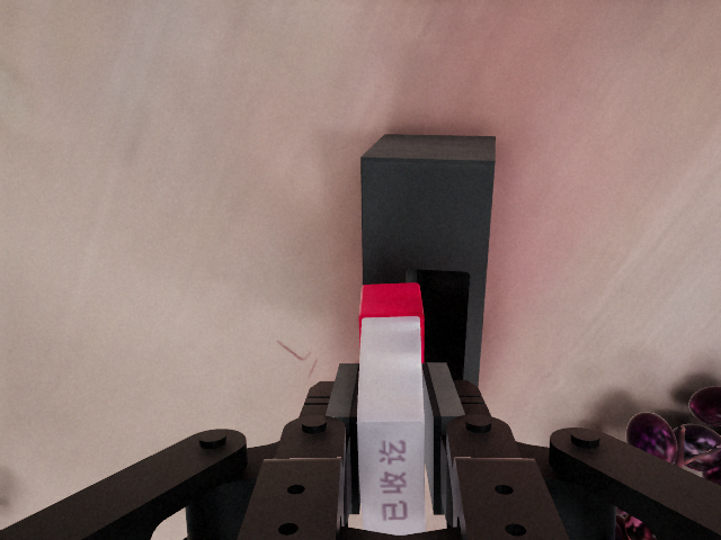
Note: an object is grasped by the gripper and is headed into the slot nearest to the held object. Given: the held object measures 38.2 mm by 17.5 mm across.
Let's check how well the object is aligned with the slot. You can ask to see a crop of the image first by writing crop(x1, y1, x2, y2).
crop(110, 120, 530, 540)
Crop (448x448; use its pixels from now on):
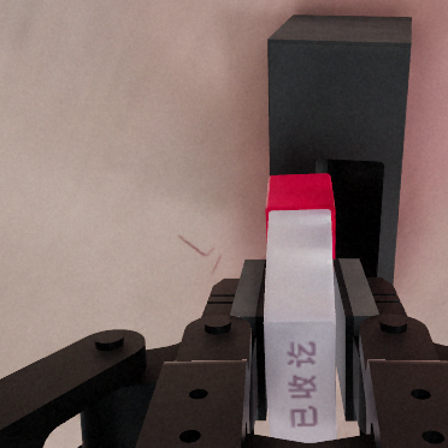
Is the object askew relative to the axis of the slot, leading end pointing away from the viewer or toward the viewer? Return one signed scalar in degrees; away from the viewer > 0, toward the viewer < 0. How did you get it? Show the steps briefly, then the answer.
If it were straight, the object would be seen about 31° from end-on
It's seen about 28° from end-on
Its rear end leans 31 - 28 = 3° toward the viewer, so its leading end points away from the viewer
Final answer: 3
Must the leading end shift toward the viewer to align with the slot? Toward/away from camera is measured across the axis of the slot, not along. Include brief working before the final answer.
Leading end at (300, 233), slot at (347, 221)
Gap along the axis ≈ 8.8 mm
Pushed straight in, it lands at (305, 219)
Its miss has a component of 9.1 px away from the viewer
Scale that way ≈ 2.9 px/mm
Offset = 9.1 / 2.9 = 3.1 mm
Final answer: yes
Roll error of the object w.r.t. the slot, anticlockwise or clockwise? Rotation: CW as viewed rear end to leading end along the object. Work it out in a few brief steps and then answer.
Across its leading end, its midline runs from (270, 233) to (330, 232)
Matched to the slot, that would run from (270, 233) to (330, 233)
So it's rolled about 2° anticlockwise
Final answer: anticlockwise
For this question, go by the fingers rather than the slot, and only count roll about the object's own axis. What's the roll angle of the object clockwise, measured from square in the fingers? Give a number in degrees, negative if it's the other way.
-1
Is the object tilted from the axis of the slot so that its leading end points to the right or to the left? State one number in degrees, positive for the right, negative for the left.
-9
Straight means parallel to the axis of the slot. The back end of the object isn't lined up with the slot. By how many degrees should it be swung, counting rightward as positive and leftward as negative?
-9°
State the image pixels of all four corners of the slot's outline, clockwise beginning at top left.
(315, 157), (384, 162), (376, 281), (313, 274)
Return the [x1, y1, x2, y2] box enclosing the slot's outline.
[313, 157, 384, 281]
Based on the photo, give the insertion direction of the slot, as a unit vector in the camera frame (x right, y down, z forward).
[0.21, -0.38, 0.90]
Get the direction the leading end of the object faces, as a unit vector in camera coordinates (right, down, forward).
[0.04, -0.37, 0.93]
